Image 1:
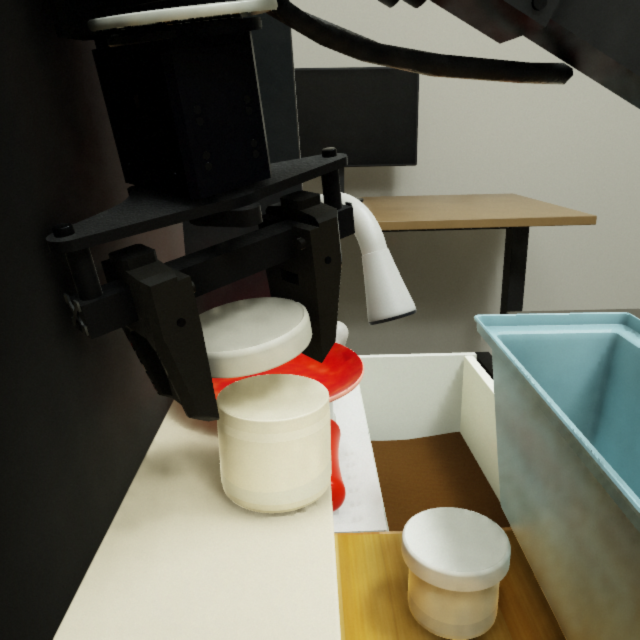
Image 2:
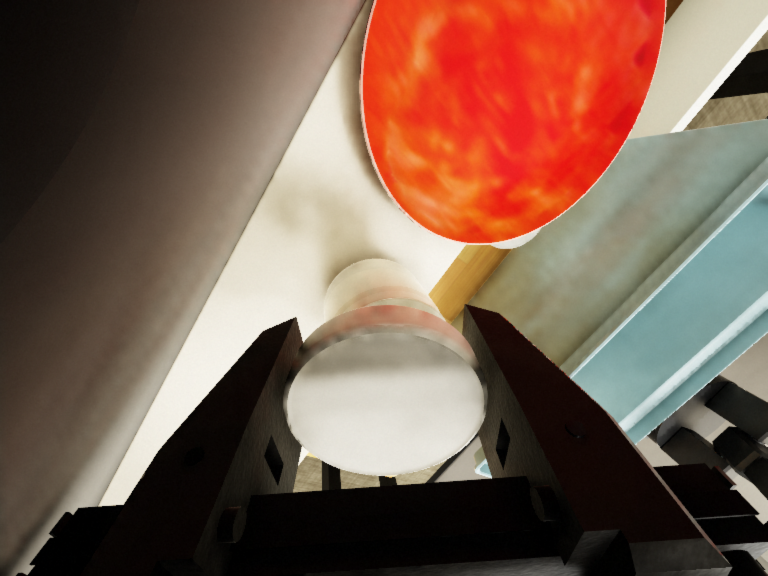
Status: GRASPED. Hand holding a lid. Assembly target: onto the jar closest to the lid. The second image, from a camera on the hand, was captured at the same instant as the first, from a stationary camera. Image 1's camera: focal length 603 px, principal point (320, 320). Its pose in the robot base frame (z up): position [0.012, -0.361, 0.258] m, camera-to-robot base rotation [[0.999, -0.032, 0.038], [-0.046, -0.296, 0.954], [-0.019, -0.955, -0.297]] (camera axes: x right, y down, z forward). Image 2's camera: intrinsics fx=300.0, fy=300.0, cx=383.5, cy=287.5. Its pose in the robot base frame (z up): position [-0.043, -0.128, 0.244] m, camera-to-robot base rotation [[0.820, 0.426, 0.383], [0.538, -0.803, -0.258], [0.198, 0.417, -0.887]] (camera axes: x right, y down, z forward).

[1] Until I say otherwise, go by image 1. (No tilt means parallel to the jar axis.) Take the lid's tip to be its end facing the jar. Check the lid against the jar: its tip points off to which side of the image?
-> Right
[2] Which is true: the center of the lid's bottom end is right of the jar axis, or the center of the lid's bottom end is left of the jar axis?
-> Left
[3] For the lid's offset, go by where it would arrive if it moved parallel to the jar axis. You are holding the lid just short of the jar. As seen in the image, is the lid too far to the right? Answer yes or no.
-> No
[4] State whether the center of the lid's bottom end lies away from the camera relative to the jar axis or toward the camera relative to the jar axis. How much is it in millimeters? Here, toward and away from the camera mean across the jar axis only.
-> Away, 2.1 mm
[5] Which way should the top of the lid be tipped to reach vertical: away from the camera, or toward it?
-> away
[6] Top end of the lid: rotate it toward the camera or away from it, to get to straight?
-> Away
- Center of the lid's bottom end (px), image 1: (247, 345)
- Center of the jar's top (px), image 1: (273, 394)
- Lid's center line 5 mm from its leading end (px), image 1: (244, 332)
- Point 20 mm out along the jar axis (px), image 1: (270, 340)
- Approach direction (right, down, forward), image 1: [0.02, 0.95, 0.30]
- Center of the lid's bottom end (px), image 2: (385, 384)
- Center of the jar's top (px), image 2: (391, 354)
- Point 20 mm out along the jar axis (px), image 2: (409, 404)
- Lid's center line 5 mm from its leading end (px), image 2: (385, 400)
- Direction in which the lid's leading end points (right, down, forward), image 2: [-0.02, -0.44, 0.90]
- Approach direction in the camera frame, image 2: [-0.20, -0.42, 0.89]
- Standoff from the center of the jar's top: 18.1 mm
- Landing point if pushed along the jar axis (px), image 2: (372, 341)
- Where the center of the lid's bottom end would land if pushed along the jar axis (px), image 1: (250, 393)
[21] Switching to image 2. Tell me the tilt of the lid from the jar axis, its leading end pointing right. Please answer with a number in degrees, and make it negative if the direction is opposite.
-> +10
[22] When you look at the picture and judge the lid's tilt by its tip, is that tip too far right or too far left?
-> The tip is too far right.
